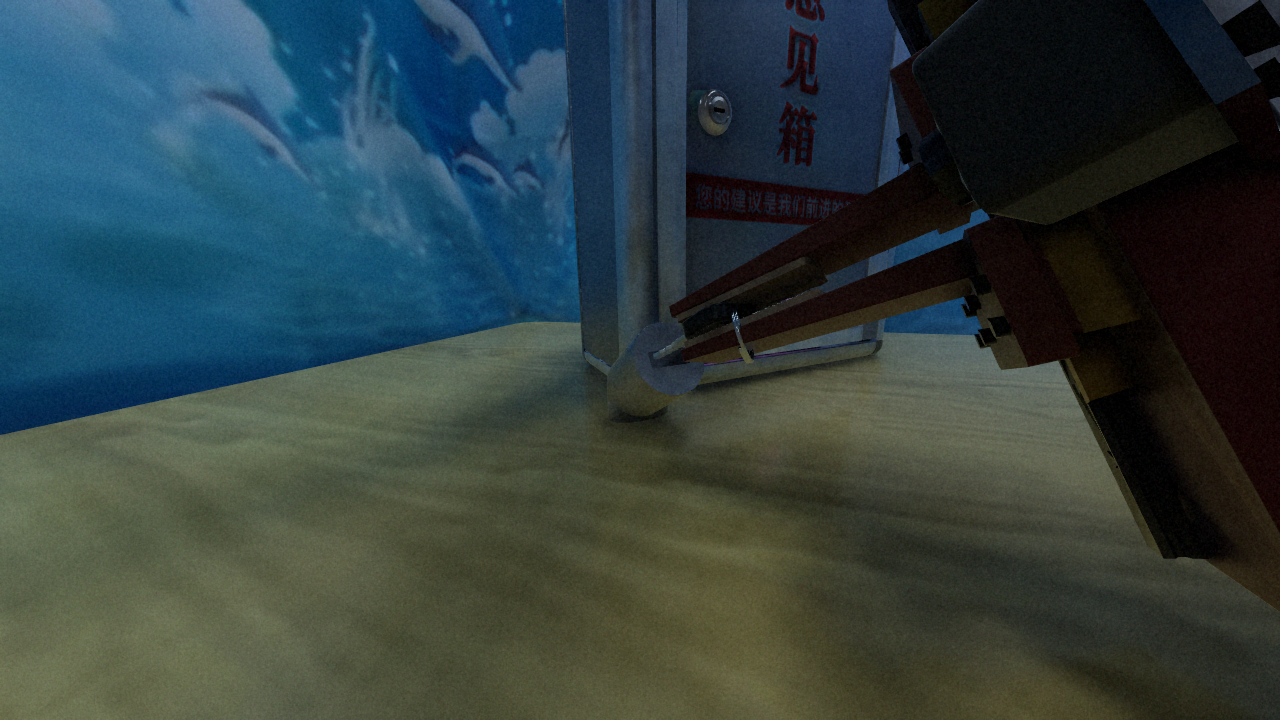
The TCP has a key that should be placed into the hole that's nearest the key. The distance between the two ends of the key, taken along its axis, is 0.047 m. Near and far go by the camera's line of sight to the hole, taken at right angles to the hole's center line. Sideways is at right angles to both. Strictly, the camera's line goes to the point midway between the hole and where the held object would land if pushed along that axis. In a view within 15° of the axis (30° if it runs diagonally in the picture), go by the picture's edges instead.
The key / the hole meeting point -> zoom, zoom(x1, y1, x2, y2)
zoom(590, 230, 790, 430)
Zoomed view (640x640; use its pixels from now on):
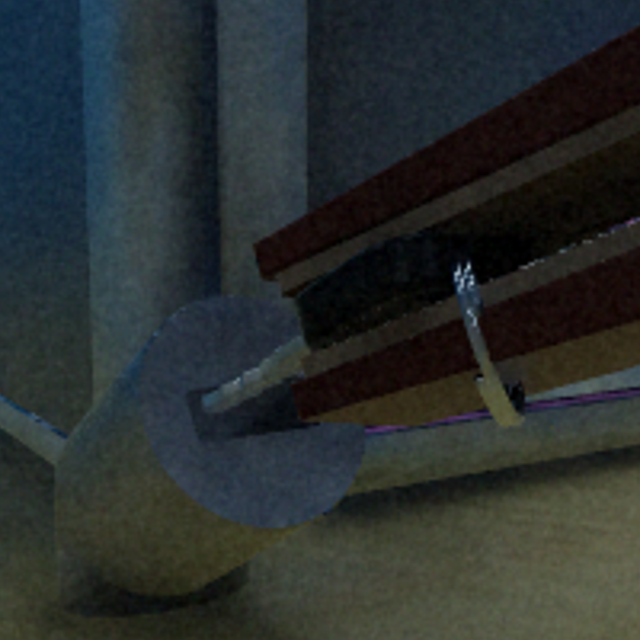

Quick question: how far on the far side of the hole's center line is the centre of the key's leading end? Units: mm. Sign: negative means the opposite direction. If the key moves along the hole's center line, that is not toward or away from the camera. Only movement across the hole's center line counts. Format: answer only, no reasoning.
-6.9

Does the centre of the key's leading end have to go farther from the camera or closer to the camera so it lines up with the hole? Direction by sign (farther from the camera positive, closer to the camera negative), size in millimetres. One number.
6.9

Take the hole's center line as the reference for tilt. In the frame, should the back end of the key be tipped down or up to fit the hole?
up

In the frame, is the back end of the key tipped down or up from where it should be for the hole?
down

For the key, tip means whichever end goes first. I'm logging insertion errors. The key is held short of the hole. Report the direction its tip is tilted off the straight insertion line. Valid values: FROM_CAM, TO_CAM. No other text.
TO_CAM

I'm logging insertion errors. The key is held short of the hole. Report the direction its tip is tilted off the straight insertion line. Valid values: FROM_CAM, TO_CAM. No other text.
TO_CAM
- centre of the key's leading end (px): x=205, y=408
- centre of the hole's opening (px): x=256, y=408
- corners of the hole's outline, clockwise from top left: x=184, y=390, x=309, y=374, x=325, y=425, x=198, y=443
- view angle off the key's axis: 40 deg
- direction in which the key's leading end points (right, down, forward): [-0.53, 0.30, 0.79]
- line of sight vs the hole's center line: 33 deg
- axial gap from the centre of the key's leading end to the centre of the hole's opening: 2.6 mm
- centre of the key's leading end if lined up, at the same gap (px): x=264, y=400
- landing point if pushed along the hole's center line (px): x=197, y=416
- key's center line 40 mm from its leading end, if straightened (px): x=377, y=249
